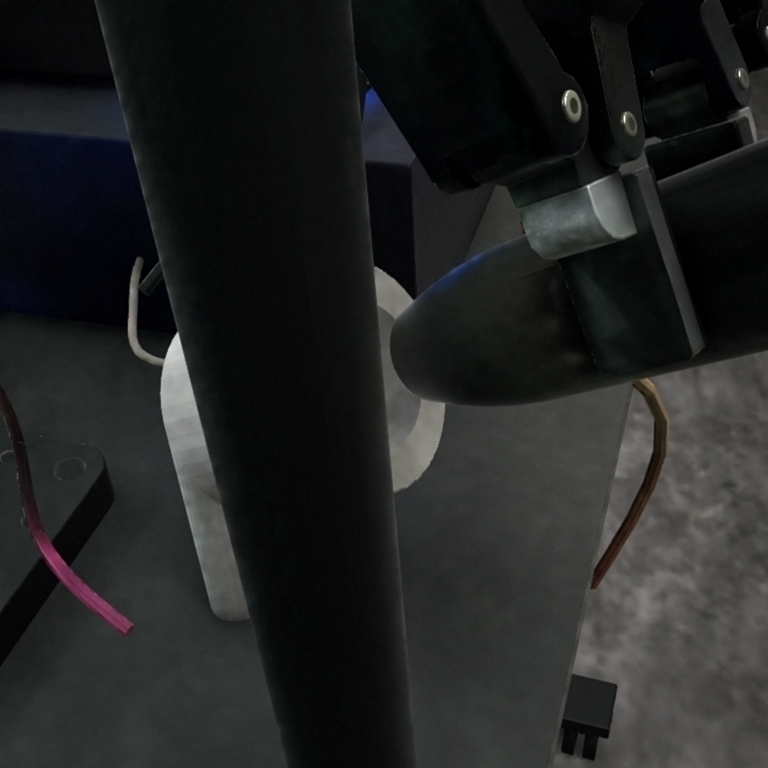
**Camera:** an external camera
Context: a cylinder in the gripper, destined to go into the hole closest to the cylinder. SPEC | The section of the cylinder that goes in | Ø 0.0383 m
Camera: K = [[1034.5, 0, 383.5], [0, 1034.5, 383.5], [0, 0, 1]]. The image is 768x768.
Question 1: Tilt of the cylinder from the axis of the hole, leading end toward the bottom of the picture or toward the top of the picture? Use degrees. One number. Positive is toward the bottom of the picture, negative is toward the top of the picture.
+2
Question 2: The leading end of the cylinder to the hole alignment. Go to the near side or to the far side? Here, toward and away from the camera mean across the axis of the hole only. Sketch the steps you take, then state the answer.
Leading end at (421, 354), hole at (372, 375)
Gap along the axis ≈ 17.1 mm
Pushed straight in, it lands at (372, 367)
Its miss has a component of 2.2 px to the far side
Scale that way ≈ 2.38 px/mm
Offset = 2.2 / 2.38 = 0.9 mm
=> Near side
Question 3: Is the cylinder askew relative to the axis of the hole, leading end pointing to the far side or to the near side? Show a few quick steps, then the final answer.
Leading end at (421, 354)
50 mm back along its center line: (574, 306)
If it were straight, that would be at (588, 311)
The difference has a component of 10.7 px to the near side
At about 2.12 px/mm, that's 10.7 / 2.12 = 5.0 mm
Its tail end leans asin(5.0 / 50) = 6° that way, so its leading end points to the far side
=> Far side
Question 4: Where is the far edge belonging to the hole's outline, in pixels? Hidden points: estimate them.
(417, 363)
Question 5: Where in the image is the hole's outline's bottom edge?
(391, 449)
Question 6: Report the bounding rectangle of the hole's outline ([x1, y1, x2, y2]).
[317, 300, 421, 451]
